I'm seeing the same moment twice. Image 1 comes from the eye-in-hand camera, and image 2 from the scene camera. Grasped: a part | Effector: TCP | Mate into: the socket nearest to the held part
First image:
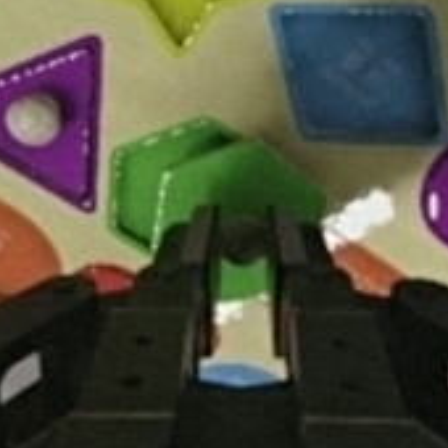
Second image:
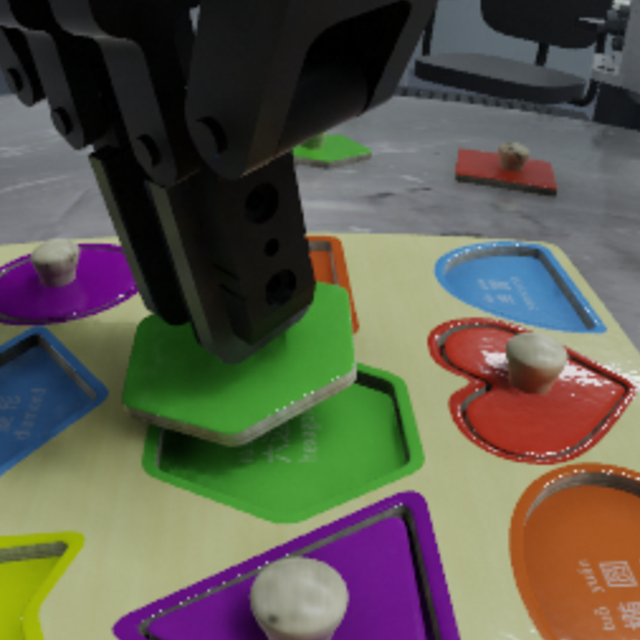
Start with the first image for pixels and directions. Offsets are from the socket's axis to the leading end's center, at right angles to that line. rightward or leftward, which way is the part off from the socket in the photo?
rightward

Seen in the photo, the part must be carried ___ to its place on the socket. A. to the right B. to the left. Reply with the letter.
B

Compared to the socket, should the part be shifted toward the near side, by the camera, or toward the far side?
Toward the far side, 1.1 mm.

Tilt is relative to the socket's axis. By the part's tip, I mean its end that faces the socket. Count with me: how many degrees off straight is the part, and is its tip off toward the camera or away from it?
13 degrees, away from the camera.
